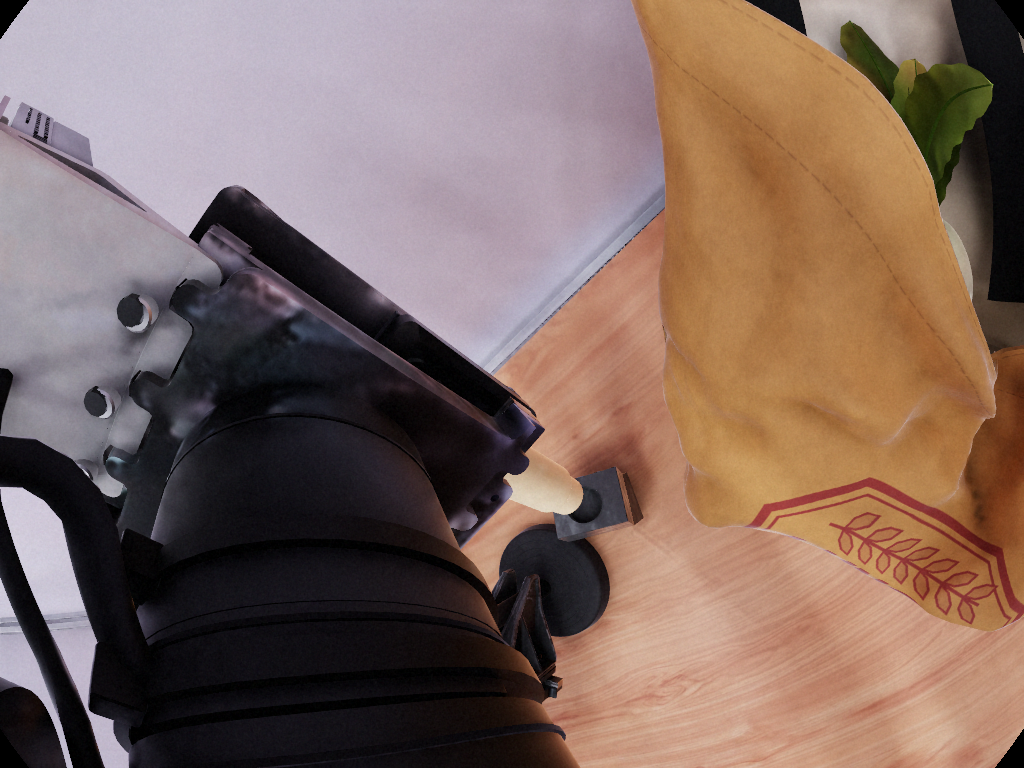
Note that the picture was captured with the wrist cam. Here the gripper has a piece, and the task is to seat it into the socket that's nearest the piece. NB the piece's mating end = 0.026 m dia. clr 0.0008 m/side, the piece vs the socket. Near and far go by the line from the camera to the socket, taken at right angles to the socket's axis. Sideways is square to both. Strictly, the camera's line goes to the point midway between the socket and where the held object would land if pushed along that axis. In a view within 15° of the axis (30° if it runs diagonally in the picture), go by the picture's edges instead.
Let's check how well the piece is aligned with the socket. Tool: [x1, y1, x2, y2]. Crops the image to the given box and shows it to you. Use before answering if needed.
[480, 430, 630, 580]
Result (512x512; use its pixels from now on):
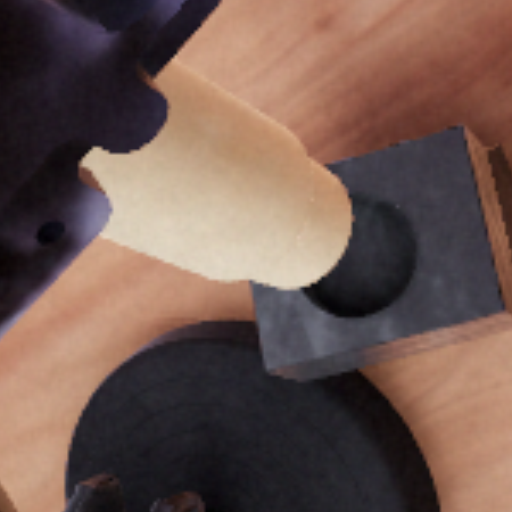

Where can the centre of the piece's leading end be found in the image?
(298, 227)

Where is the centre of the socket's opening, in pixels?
(354, 255)

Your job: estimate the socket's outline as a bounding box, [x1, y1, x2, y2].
[293, 192, 416, 318]

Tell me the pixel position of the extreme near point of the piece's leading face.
(345, 254)

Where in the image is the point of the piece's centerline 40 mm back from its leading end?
(181, 170)

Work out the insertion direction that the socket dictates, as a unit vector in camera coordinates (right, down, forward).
[0.43, 0.41, 0.80]

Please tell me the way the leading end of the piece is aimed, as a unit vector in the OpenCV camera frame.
[0.61, 0.45, 0.66]

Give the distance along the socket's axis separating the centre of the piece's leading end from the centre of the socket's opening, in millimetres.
31.9 mm

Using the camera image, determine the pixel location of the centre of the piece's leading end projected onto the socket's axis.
(308, 229)

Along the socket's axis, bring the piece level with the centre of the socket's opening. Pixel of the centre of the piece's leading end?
(345, 253)

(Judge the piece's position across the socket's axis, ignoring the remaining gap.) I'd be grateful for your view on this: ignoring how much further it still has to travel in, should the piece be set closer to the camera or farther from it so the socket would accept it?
closer

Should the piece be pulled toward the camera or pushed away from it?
pulled

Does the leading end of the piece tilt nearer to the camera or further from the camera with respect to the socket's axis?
Nearer
